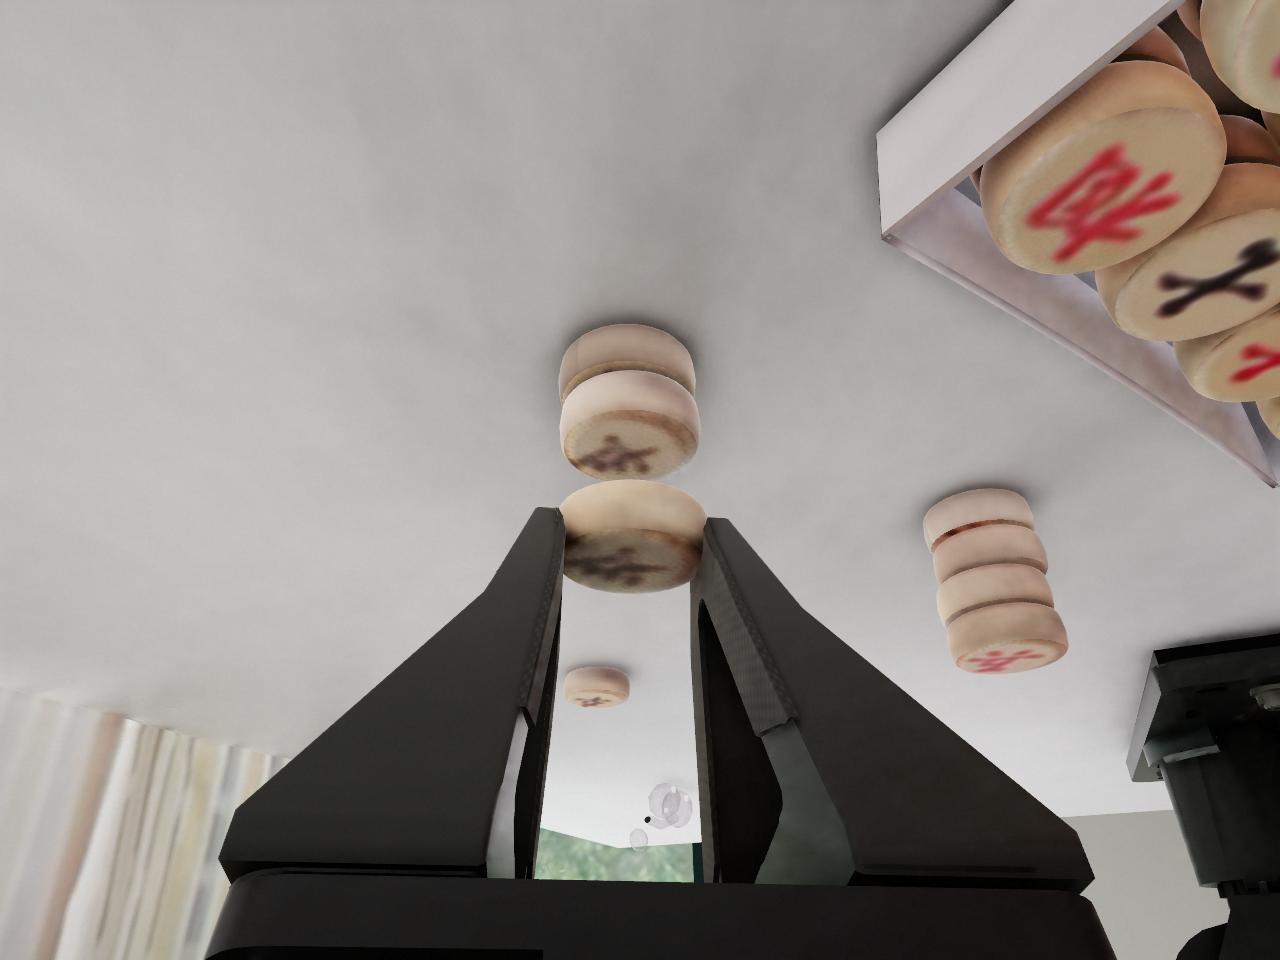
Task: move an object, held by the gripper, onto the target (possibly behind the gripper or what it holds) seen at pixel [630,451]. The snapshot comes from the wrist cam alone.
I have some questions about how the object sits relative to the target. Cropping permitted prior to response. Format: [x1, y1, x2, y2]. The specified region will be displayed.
[520, 350, 820, 650]
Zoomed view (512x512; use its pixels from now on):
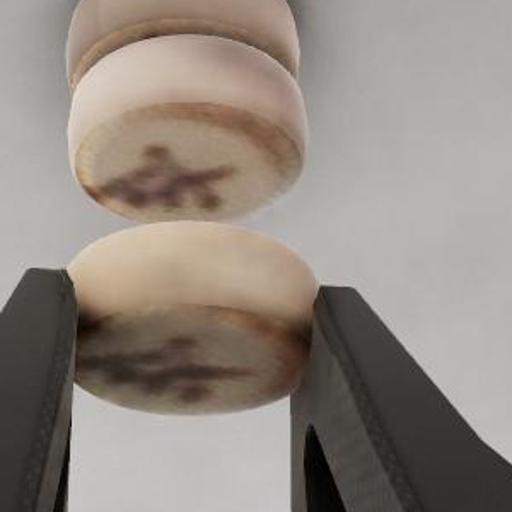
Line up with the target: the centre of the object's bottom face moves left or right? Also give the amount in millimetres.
Left, 0.2 mm
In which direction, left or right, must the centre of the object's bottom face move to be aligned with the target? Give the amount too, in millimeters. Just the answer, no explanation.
Left, 0.2 mm
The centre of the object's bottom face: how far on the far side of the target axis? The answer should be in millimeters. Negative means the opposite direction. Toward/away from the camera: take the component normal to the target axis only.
-3.8
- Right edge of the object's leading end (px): [318, 281]
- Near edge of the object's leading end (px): [190, 212]
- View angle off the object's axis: 61°
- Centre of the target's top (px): [188, 174]
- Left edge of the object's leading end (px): [62, 278]
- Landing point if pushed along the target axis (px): [189, 154]
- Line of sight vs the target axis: 57°
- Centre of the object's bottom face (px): [190, 280]
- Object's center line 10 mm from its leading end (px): [188, 369]
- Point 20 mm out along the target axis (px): [189, 336]
